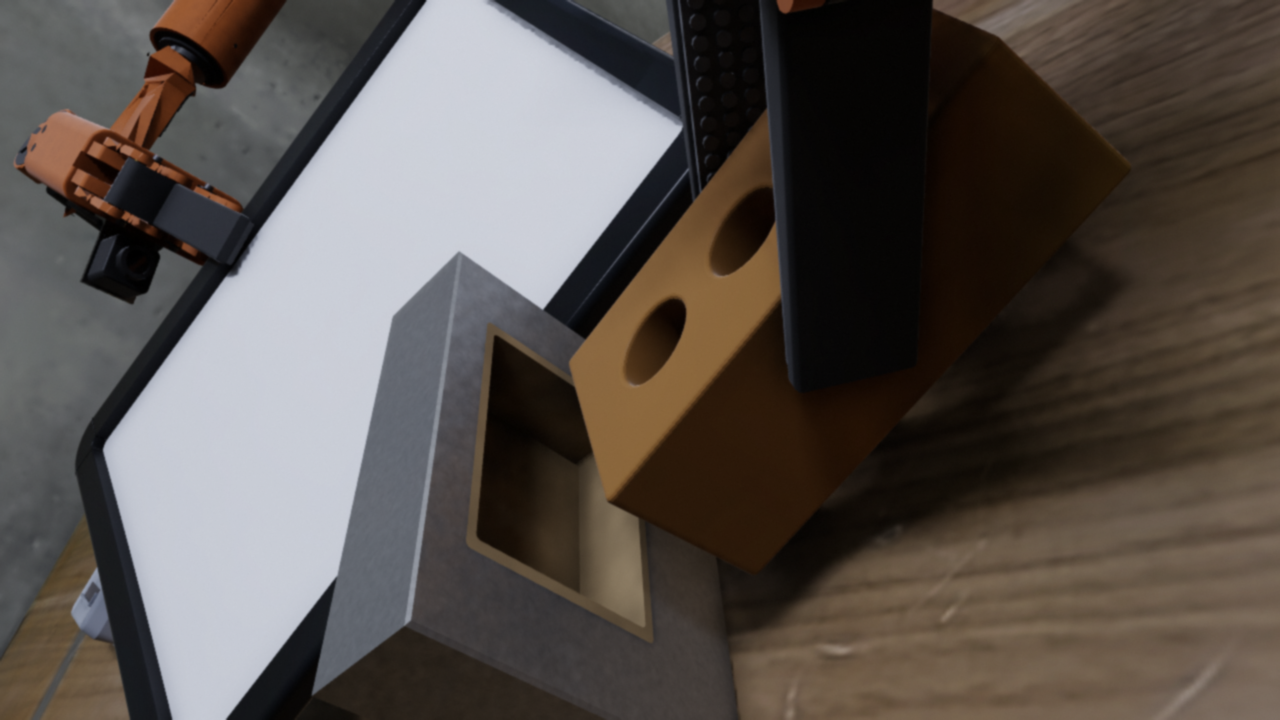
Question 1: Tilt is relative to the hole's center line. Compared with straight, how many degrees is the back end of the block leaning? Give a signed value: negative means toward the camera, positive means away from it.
+8°

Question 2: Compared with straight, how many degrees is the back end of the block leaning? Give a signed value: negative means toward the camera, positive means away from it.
+8°

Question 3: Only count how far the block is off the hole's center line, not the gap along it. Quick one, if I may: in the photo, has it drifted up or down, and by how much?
Down, 10 mm

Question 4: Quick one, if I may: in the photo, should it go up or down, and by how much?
Up, 10 mm

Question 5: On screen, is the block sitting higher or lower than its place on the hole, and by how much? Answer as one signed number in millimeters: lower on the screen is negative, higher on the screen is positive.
-10 mm

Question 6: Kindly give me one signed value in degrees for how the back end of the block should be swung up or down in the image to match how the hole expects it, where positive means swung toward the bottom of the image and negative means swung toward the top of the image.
+12°

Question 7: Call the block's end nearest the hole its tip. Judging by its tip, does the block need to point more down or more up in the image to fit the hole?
up

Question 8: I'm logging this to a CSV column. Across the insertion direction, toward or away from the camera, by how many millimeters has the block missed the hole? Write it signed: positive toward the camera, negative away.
-12
